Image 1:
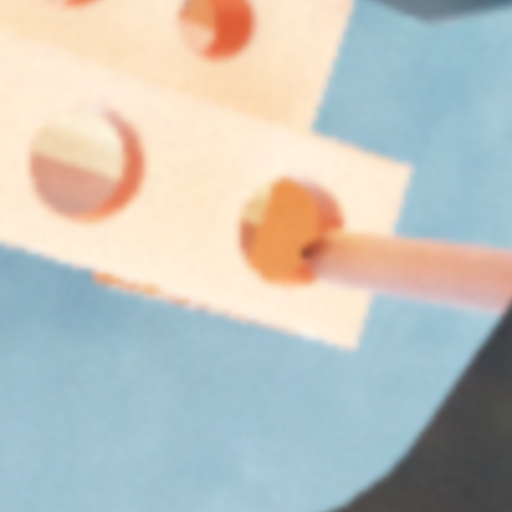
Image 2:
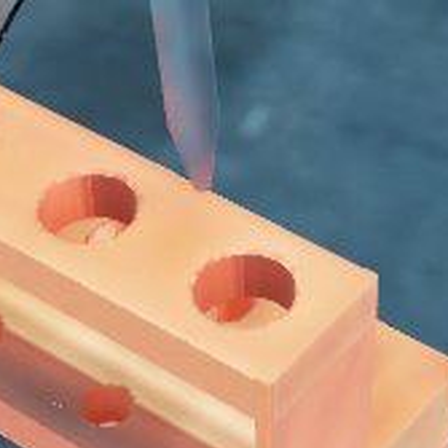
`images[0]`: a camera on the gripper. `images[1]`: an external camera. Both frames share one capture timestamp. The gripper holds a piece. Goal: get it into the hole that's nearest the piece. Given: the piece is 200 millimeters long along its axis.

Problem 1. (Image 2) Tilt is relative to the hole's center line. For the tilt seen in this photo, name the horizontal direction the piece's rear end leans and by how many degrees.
Left, 3°

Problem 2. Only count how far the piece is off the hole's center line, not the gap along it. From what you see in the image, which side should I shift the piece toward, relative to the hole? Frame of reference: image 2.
The right

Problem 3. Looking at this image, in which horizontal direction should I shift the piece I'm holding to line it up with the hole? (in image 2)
To the right.
